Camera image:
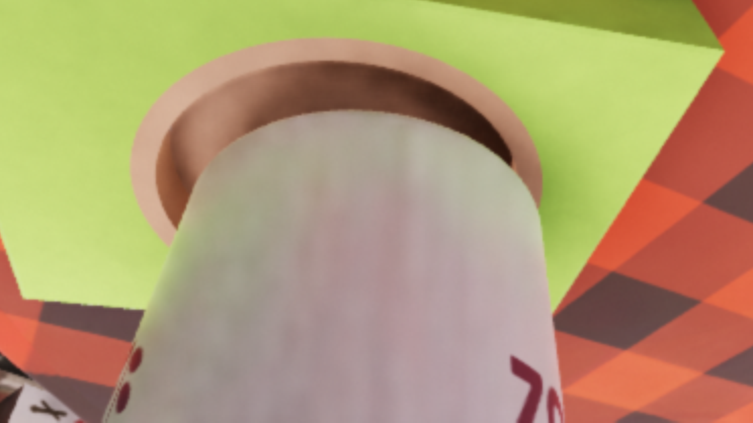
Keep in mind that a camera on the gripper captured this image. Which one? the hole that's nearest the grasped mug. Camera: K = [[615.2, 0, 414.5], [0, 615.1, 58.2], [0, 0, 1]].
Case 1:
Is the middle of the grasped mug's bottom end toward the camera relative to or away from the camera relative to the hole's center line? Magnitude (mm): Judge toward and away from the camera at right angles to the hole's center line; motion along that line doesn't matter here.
away, 6.2 mm

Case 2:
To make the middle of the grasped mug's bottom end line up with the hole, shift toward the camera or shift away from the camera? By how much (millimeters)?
toward, 6.2 mm
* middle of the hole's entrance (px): (339, 202)
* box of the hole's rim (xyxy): [156, 61, 518, 299]
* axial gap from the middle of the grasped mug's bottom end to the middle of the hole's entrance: 2.1 mm
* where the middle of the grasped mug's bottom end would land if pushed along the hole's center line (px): (367, 220)
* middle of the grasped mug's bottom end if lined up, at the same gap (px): (338, 209)
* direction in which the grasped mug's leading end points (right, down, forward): [0.04, -0.64, 0.77]
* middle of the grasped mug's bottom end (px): (366, 228)
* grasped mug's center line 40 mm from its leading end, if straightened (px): (355, 405)
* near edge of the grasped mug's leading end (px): (380, 106)

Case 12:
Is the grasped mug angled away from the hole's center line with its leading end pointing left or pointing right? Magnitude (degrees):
right, 2°

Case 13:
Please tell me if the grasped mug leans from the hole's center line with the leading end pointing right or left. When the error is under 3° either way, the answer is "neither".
neither
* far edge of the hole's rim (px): (333, 299)

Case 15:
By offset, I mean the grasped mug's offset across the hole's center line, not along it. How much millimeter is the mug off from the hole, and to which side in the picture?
6.9 mm to the right

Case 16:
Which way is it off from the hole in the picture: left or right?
Right
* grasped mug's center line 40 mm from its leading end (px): (346, 406)
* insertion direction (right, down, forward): [-0.01, -0.62, 0.78]

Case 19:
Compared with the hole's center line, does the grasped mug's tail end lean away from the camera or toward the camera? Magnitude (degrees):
away, 1°
